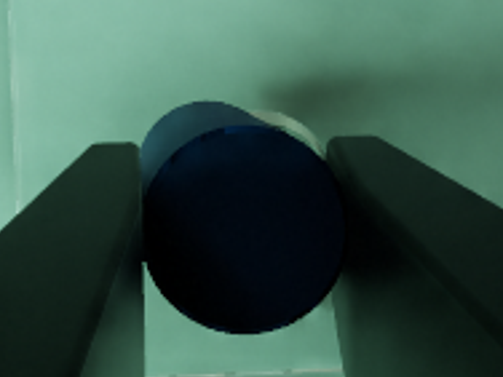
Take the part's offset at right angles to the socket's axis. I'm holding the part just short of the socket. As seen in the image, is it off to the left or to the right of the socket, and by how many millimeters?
To the left, 5.4 mm
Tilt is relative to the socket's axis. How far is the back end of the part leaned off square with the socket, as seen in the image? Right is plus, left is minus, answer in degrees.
8°
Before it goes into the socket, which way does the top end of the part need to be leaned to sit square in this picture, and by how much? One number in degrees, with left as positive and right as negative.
8°
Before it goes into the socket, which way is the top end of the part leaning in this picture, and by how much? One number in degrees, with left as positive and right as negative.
-8°
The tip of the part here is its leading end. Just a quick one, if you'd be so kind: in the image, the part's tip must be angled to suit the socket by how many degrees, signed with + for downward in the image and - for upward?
+9°
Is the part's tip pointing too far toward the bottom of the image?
No
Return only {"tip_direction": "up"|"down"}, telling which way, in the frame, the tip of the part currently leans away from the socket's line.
{"tip_direction": "up"}
